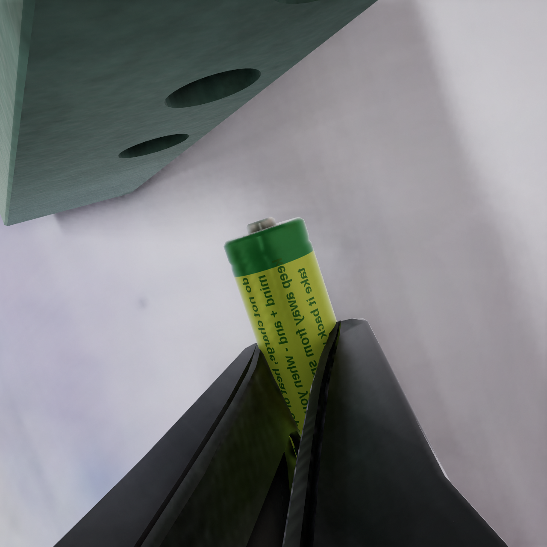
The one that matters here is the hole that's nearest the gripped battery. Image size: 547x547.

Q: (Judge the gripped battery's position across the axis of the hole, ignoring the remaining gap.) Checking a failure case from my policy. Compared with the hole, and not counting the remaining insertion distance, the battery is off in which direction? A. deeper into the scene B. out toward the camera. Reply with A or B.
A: B
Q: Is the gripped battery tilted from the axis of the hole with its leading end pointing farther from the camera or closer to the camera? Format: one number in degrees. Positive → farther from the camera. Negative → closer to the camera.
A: 0
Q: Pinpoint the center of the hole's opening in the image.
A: [213, 89]
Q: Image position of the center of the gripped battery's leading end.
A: [259, 220]
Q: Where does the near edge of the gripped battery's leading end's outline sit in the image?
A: [259, 221]
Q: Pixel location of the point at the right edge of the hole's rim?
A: [261, 73]
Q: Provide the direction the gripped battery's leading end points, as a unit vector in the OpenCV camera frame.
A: [-0.32, -0.94, -0.13]
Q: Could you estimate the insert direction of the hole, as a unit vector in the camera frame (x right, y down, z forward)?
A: [-0.31, -0.94, -0.12]
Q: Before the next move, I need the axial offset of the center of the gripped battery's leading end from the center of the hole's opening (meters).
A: 0.018
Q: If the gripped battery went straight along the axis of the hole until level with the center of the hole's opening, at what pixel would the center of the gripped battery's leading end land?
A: [212, 74]
